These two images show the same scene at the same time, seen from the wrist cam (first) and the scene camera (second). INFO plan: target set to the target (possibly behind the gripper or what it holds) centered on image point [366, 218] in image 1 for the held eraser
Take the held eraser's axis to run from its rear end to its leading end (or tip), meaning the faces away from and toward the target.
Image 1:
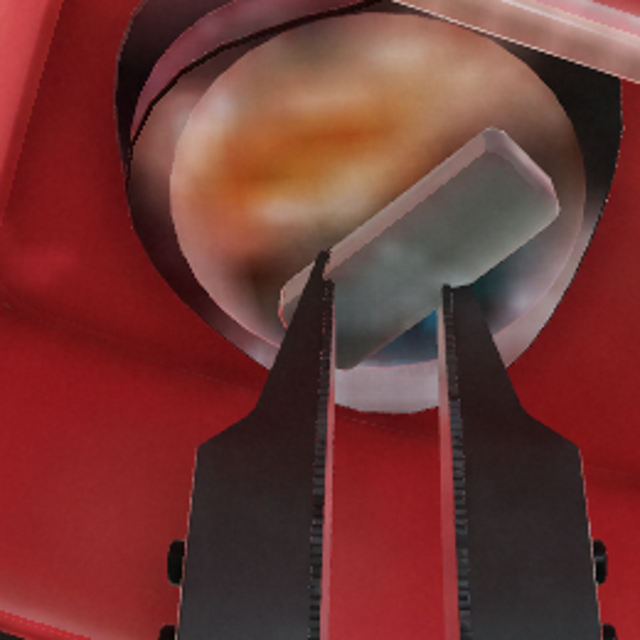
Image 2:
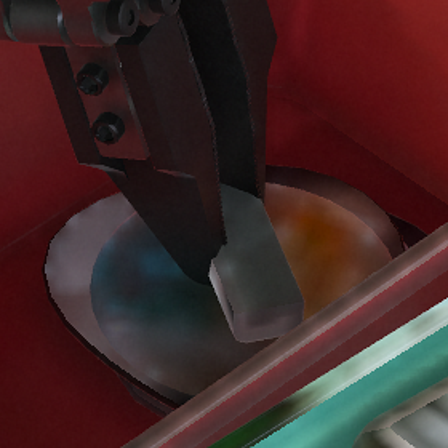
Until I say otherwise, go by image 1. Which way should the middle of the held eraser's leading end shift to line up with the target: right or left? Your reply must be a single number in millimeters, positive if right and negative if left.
-6.0

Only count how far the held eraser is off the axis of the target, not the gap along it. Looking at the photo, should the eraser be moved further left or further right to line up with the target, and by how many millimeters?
Further left, 6.0 mm

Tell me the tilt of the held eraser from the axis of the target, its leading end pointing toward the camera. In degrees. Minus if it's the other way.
-1.1
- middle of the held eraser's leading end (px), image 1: [414, 234]
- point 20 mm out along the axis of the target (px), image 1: [366, 307]
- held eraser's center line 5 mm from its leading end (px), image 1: [416, 255]
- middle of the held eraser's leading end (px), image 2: [240, 271]
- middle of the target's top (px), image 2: [251, 270]
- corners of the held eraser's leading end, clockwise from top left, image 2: [178, 208], [244, 196], [304, 337], [236, 349]
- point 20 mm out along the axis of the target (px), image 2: [254, 187]
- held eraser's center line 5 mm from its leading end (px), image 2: [241, 251]
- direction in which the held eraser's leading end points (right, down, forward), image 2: [-0.03, 0.72, 0.69]
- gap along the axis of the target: 5.1 mm
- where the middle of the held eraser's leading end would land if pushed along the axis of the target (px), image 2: [239, 292]
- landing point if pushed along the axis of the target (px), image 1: [412, 214]
